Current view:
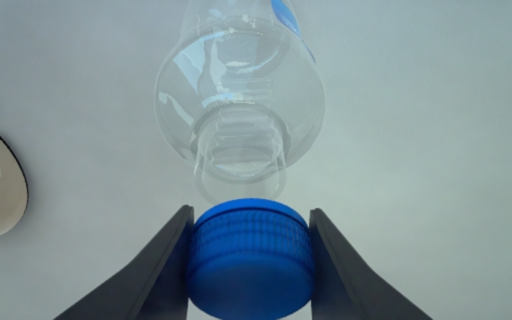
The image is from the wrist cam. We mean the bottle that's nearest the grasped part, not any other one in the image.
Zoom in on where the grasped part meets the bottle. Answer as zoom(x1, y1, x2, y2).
zoom(120, 90, 350, 320)
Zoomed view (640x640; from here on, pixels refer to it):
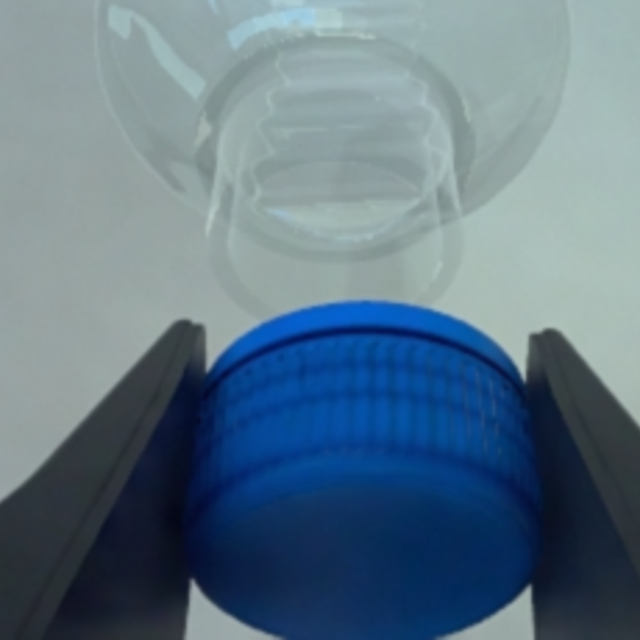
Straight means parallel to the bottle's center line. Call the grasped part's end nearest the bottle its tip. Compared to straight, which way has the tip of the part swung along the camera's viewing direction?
Toward the camera
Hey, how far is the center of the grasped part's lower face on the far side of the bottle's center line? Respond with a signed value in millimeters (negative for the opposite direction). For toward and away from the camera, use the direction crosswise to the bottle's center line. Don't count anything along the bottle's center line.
9.2
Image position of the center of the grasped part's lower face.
(363, 412)
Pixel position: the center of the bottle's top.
(335, 250)
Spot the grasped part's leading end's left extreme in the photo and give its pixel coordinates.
(198, 414)
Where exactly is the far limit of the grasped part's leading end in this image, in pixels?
(363, 503)
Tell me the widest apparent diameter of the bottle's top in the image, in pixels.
259 px
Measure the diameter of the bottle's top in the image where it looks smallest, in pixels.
196 px
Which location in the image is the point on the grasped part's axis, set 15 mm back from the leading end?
(365, 555)
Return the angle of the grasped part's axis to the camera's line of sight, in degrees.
53°
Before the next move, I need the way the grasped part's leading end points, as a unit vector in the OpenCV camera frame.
[-0.02, -0.65, 0.76]
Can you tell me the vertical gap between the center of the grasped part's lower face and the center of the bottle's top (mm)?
13.6 mm
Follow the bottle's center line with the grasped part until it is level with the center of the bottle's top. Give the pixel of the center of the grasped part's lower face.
(360, 313)
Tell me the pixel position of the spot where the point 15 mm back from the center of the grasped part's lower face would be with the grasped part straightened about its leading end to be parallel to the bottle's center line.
(366, 550)
